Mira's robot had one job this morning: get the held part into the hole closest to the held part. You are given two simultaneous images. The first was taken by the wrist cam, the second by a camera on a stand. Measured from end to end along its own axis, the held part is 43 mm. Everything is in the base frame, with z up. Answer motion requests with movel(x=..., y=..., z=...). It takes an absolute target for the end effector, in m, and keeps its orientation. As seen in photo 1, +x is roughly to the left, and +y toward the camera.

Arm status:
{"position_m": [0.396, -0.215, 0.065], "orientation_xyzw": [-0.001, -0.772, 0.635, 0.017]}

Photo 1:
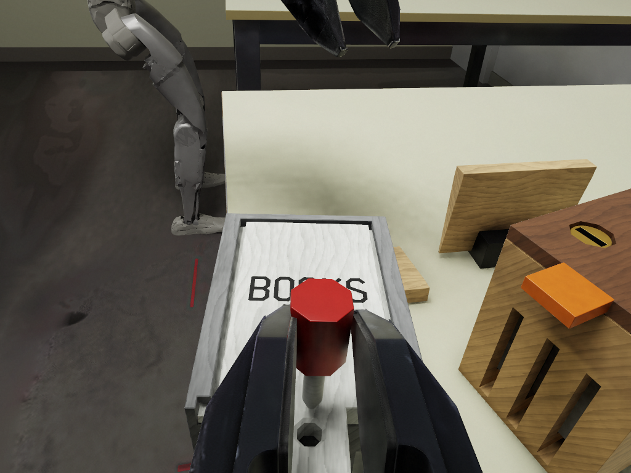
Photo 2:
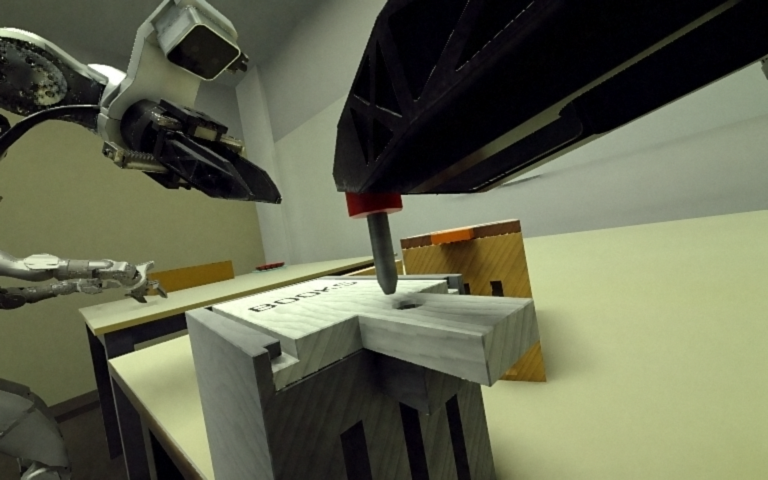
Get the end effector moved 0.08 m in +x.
movel(x=0.476, y=-0.215, z=0.065)
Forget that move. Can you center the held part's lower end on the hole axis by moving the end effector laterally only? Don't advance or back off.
movel(x=0.397, y=-0.208, z=0.065)
